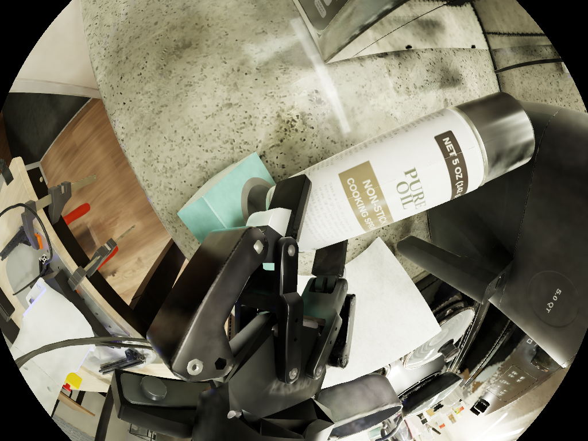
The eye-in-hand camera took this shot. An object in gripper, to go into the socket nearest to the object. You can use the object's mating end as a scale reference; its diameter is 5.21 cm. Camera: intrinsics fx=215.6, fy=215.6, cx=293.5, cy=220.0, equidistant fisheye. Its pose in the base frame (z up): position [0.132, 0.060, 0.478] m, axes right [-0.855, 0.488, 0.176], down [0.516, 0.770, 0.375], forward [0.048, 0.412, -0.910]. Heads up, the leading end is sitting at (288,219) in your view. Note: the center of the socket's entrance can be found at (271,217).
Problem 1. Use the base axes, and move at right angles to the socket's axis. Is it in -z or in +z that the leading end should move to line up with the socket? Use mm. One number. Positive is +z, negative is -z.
-5
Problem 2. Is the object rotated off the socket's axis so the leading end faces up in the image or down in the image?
Down
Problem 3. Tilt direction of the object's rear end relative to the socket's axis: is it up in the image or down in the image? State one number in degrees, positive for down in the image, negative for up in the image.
-1.5
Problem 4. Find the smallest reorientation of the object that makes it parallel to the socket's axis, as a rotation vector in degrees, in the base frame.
[-1, -1, -2]
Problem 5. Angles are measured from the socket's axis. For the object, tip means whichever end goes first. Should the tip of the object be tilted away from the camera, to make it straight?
No
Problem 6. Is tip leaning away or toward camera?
away
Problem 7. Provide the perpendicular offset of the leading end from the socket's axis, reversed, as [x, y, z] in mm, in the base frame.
[-2.1, -3.9, -4.7]
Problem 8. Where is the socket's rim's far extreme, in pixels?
(285,212)
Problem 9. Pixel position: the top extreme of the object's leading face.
(274,186)
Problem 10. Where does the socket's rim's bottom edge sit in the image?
(284,251)
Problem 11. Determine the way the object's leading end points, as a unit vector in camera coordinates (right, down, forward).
[-0.83, 0.34, 0.44]
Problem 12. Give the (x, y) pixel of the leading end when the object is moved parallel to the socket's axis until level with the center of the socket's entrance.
(272,225)
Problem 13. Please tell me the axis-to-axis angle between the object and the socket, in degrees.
2.3 degrees
